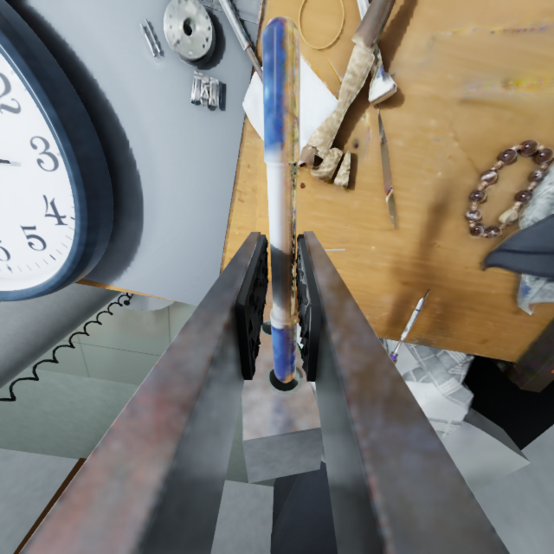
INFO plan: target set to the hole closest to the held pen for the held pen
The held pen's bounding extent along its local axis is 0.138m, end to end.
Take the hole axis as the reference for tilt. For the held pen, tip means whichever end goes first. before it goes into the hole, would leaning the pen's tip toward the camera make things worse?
no
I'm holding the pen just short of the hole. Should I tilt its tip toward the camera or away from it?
Toward the camera.
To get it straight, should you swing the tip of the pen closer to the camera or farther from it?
closer
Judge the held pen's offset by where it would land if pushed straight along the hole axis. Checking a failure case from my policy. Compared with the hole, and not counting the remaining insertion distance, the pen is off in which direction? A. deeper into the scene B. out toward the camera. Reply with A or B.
B
